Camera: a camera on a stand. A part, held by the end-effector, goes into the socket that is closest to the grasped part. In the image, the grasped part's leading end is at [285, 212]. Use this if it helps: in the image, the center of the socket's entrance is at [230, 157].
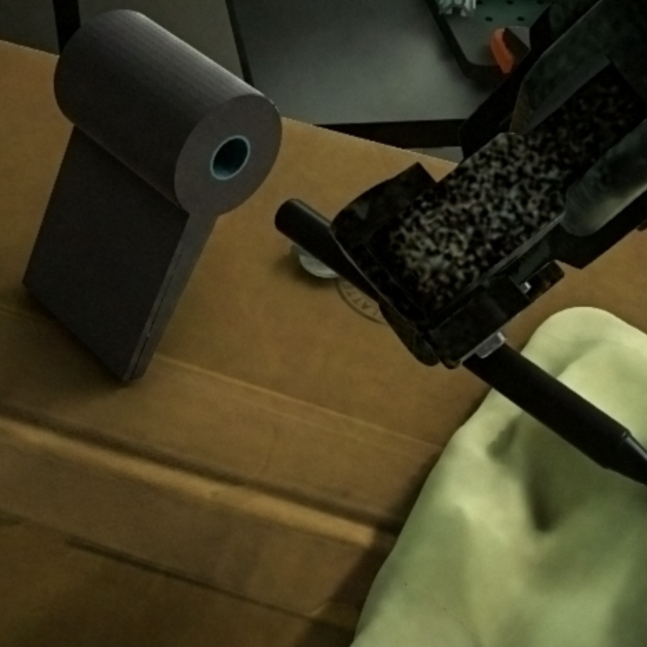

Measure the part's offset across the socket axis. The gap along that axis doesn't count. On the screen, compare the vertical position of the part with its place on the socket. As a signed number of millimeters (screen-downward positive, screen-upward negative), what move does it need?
-3 mm
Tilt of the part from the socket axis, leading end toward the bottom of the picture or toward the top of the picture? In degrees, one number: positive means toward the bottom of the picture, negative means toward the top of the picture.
1
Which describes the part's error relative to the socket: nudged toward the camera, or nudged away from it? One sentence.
It's nudged away from the camera.
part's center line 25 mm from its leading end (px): [350, 258]
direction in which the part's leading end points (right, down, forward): [-0.73, -0.52, 0.44]
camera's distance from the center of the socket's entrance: 26.6 cm
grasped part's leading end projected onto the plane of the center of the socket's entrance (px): [229, 170]
